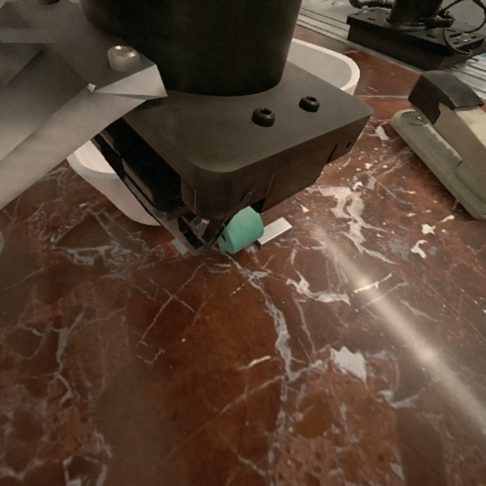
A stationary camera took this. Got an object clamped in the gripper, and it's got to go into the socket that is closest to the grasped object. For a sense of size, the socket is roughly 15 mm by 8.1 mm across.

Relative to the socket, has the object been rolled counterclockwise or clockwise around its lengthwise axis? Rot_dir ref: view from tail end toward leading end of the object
counterclockwise

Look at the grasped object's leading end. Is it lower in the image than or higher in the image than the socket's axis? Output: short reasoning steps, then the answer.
Leading end at (206, 229), socket at (219, 231)
Gap along the axis ≈ 6.2 mm
Pushed straight in, it lands at (214, 225)
Its miss has a component of 7.8 px toward the top of the picture
Scale that way ≈ 1.51 px/mm
Offset = 7.8 / 1.51 = 5.2 mm
Final answer: higher

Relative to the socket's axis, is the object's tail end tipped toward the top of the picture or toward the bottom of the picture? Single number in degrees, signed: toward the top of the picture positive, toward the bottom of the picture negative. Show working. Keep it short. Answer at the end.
Leading end at (206, 229)
20 mm back along its center line: (182, 248)
If it were straight, that would be at (179, 244)
The difference has a component of 4.1 px toward the bottom of the picture
At about 1.58 px/mm, that's 4.1 / 1.58 = 2.6 mm
Its tail end leans asin(2.6 / 20) = 7° that way, so its leading end points toward the top of the picture
Final answer: -7

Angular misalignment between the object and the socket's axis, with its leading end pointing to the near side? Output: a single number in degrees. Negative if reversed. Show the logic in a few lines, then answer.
If it were straight, the object would be seen about 80° from end-on
It's seen about 76° from end-on
Its tail end leans 80 - 76 = 4° to the near side, so its leading end points to the far side
Final answer: -4

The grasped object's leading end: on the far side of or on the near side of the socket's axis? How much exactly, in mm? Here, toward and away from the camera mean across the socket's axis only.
Unclear from this view: probably between 3.0 mm to the near side and 10.0 mm to the far side. A closer look or another angle would help.
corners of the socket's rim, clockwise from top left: (213, 220), (225, 237), (225, 243), (214, 226)
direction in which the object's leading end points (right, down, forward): [0.73, -0.60, 0.33]
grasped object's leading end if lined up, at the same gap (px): (211, 236)
